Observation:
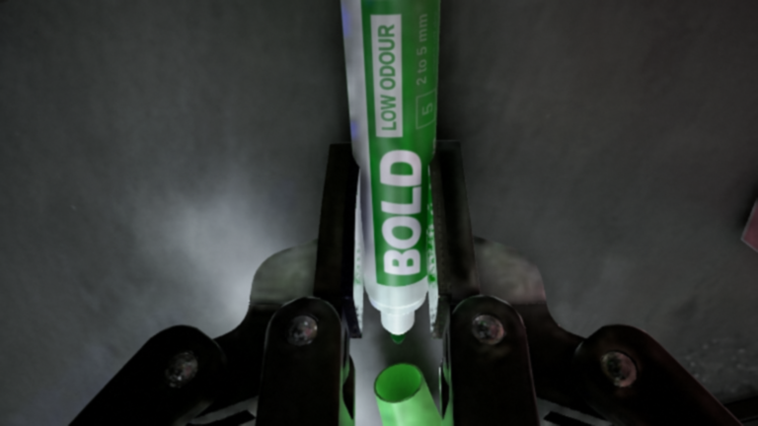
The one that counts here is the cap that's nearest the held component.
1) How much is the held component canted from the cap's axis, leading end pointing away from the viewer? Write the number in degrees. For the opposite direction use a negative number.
9.8

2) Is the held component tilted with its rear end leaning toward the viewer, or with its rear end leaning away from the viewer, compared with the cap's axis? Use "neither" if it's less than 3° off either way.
Toward

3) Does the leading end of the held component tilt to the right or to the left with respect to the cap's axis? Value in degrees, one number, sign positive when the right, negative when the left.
-10.7

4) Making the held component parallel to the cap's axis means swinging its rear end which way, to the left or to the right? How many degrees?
Left, 10.7°

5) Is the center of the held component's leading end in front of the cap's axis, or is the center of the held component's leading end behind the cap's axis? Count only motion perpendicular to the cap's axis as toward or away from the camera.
Behind
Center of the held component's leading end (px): x=398, y=342
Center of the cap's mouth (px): x=398, y=381
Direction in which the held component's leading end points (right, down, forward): [0.04, 0.83, 0.56]
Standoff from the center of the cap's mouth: 12.3 mm
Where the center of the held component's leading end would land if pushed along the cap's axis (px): x=407, y=372
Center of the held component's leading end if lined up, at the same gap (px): x=388, y=351
